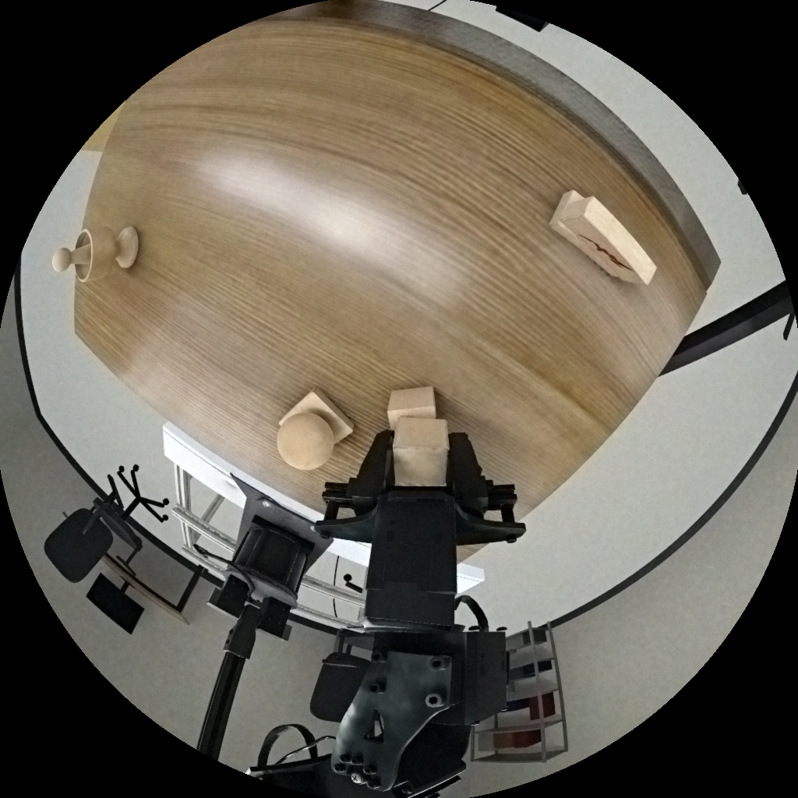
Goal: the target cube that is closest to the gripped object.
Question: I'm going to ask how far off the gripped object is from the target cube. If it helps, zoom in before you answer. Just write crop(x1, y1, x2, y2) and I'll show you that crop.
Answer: crop(340, 360, 470, 490)
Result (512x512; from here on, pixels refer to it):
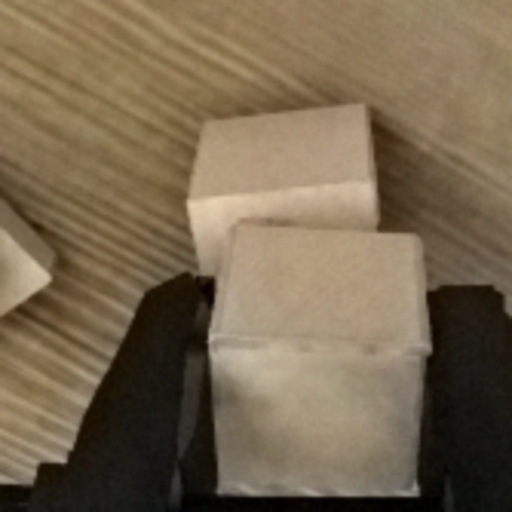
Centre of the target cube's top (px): (290, 266)
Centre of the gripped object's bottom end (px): (321, 305)
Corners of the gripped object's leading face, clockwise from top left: (228, 221), (426, 233), (406, 380), (225, 370)
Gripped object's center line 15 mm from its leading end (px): (319, 363)
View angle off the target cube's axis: 33°
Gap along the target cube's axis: 2.1 mm
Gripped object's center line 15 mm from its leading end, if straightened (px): (320, 361)
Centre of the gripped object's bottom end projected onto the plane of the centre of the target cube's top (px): (321, 298)

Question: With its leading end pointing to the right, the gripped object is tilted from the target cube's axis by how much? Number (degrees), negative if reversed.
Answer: 1

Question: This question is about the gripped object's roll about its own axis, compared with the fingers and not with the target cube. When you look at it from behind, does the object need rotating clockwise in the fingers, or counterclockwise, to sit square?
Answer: counterclockwise

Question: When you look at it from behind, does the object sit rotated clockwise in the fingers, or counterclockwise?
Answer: clockwise

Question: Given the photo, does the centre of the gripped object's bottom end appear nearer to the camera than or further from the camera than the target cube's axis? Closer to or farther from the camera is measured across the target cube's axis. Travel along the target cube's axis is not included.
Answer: Further

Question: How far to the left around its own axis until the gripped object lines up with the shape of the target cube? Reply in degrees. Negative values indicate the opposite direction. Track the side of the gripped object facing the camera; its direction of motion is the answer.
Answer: 11

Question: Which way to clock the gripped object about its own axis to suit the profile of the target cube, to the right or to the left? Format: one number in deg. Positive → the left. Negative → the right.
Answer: 11

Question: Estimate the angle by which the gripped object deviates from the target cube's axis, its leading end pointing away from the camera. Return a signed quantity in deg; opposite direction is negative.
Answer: -1
